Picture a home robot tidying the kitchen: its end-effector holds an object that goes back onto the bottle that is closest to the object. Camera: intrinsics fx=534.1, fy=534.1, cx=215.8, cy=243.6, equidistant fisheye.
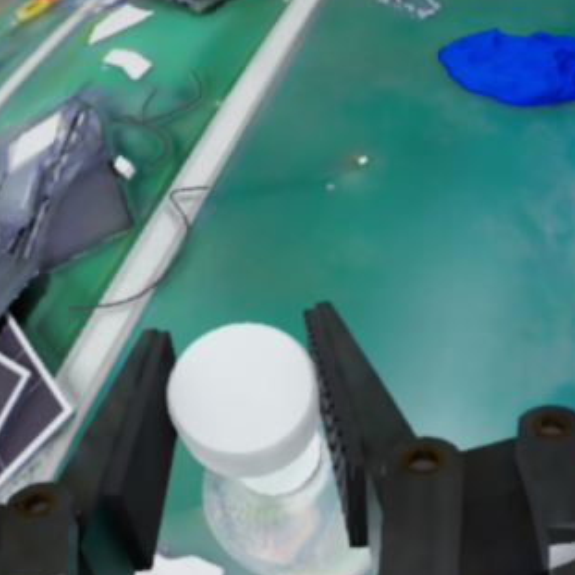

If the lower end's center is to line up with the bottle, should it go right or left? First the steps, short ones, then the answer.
Lower end at (249, 411), bottle at (275, 451)
Gap along the axis ≈ 46.4 mm
Pushed straight on, it lands at (285, 456)
Its miss has a component of 9.5 px right
Scale that way ≈ 2.98 px/mm
Offset = 9.5 / 2.98 = 3.2 mm
So: Left

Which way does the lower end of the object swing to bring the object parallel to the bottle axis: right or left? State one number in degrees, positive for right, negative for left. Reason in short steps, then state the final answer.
Lower end at (249, 411)
10 mm back along its center line: (244, 397)
If it were straight, that would be at (238, 398)
The difference has a component of 5.8 px right
At about 4.11 px/mm, that's 5.8 / 4.11 = 1.4 mm
Its top leans asin(1.4 / 10) = 8° that way, so its lower end points left
So: 8

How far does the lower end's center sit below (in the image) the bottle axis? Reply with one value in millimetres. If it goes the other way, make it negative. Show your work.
Lower end at (249, 411), bottle at (275, 451)
Gap along the axis ≈ 46.4 mm
Pushed straight on, it lands at (285, 456)
Its miss has a component of 6.6 px down in the image
Scale that way ≈ 2.85 px/mm
Offset = 6.6 / 2.85 = 2.3 mm
So: 2.3
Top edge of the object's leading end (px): (247, 350)
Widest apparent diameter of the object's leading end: 141 px
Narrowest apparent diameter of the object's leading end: 128 px
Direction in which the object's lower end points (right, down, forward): [0.17, 0.62, 0.76]
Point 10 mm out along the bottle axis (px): (268, 443)
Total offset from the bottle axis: 3.9 mm
